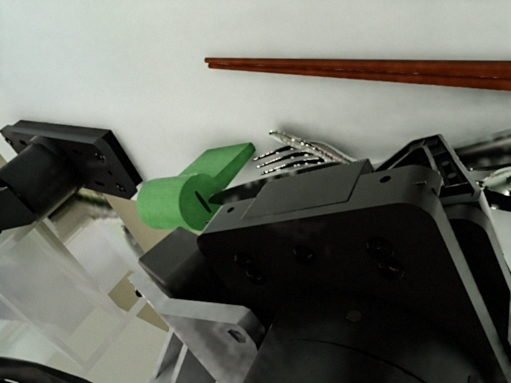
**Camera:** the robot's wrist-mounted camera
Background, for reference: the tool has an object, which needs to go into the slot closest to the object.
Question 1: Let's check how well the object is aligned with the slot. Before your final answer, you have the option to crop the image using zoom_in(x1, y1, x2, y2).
zoom_in(180, 160, 280, 260)
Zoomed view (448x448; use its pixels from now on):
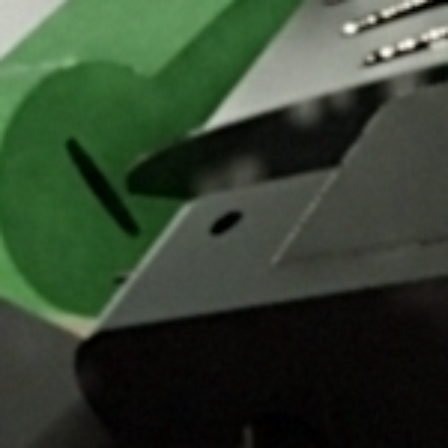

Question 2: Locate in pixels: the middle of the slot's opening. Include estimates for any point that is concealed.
(102, 189)

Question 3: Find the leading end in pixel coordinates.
(126, 186)

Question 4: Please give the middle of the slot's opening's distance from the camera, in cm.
27.9 cm

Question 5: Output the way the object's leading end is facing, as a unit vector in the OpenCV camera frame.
[-0.74, 0.15, 0.65]

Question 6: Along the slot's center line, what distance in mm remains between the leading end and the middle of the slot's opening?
3.0 mm

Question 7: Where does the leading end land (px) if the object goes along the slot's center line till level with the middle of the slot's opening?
(113, 187)

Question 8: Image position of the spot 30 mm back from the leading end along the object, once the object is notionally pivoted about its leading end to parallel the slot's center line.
(268, 182)

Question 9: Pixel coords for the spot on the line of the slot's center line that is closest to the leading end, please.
(115, 189)

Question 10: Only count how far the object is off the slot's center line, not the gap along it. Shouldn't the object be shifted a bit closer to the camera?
Yes

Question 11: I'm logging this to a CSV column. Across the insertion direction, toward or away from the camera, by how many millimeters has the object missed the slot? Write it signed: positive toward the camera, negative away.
-1.9

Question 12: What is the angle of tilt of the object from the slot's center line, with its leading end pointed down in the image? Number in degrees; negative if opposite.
7

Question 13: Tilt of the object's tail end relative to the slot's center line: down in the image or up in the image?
Up

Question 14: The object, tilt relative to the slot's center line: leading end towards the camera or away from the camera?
Towards

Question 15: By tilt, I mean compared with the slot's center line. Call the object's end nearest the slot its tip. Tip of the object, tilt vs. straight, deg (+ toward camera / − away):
6°
